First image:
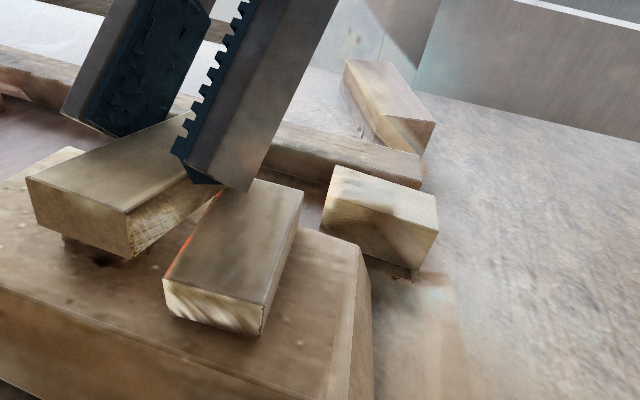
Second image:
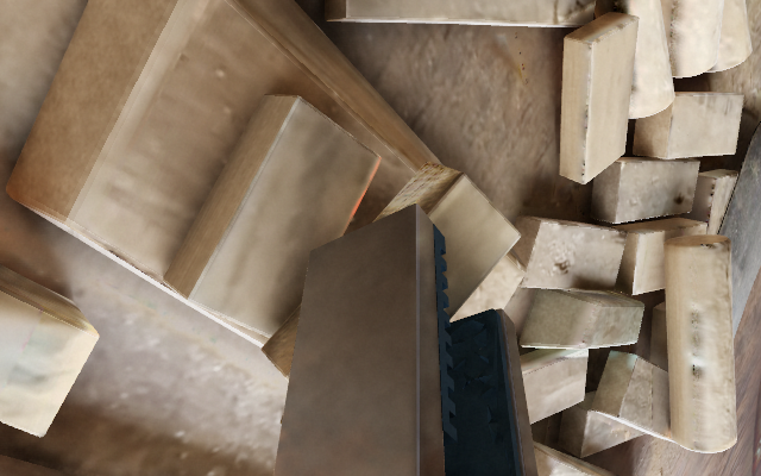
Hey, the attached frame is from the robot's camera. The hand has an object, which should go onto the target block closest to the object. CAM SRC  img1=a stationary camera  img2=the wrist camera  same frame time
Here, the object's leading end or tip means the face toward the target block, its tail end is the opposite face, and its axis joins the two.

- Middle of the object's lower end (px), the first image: (168, 190)
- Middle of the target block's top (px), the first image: (244, 227)
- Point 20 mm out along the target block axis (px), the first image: (247, 166)
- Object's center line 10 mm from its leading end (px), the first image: (167, 157)
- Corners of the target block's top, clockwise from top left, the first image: (229, 170), (306, 189), (264, 307), (157, 279)
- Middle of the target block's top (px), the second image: (292, 224)
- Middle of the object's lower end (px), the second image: (379, 278)
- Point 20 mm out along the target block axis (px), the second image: (347, 247)
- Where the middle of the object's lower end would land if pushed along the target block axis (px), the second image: (364, 272)
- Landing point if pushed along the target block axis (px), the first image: (170, 205)

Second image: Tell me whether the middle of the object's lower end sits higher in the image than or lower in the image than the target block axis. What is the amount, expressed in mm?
Lower, 3.2 mm

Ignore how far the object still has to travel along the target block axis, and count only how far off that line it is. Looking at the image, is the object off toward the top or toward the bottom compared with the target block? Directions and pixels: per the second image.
It's off toward the bottom of the image.

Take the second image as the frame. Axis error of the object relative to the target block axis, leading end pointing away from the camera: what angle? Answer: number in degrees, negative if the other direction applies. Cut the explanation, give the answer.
+1

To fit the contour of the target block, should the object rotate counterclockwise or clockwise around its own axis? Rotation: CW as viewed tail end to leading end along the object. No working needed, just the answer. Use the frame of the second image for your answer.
Counterclockwise

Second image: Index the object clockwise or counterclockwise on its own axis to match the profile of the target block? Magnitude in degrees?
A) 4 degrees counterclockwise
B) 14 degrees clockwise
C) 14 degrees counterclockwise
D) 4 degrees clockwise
C

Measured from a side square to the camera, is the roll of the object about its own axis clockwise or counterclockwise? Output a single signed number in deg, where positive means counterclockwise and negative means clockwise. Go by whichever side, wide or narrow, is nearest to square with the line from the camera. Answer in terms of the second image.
-11

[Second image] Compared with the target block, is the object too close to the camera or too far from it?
Too far

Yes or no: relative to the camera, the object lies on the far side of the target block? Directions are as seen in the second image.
Yes

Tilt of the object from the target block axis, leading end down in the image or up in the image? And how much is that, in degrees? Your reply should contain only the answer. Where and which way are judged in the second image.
Up, 6 degrees

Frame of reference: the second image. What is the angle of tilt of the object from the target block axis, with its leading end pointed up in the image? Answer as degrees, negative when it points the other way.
+6
